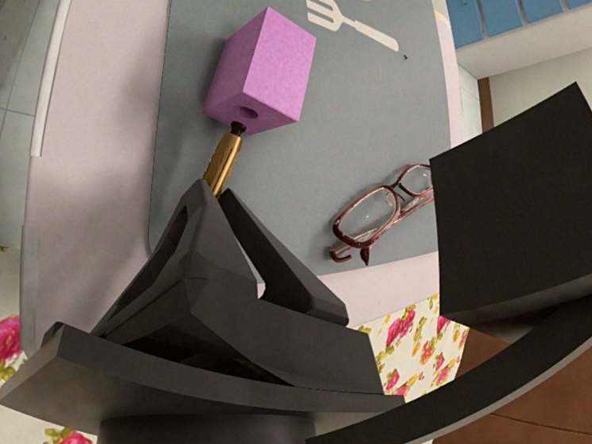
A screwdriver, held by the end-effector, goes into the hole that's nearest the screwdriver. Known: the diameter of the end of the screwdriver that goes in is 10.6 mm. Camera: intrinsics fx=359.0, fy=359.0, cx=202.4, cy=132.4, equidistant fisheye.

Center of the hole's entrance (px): (245, 112)
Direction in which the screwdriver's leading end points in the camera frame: [0.42, -0.86, 0.29]
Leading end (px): (239, 124)
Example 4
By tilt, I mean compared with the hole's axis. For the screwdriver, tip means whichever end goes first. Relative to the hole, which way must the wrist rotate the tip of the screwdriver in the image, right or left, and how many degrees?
Left, 6.8 degrees
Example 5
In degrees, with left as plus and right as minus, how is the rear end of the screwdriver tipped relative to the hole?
+6.8°
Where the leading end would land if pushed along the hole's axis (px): (242, 113)
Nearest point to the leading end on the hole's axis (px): (241, 124)
